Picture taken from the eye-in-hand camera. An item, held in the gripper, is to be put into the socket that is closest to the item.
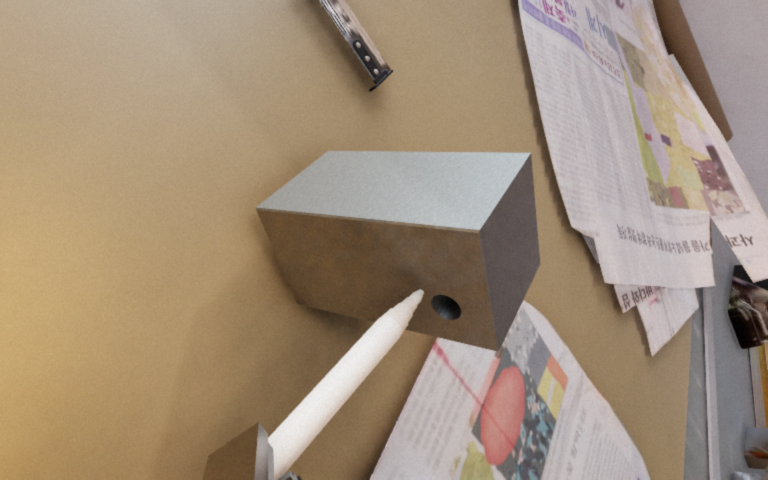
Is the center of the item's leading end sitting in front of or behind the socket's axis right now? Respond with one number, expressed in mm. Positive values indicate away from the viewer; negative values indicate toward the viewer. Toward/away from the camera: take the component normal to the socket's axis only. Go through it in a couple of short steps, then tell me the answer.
Leading end at [422, 290], socket at [445, 307]
Gap along the axis ≈ 2.1 mm
Pushed straight in, it lands at [425, 286]
Its miss has a component of 5.7 px toward the viewer
Scale that way ≈ 2.07 px/mm
Offset = 5.7 / 2.07 = 2.8 mm
=> -2.8
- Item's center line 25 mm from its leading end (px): [374, 344]
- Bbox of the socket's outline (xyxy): [431, 294, 461, 319]
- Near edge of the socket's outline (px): [452, 298]
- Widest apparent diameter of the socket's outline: 33 px
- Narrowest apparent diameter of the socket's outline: 21 px
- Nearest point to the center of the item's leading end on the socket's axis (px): [443, 311]
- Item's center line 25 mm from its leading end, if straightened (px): [381, 349]
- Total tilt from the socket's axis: 5°
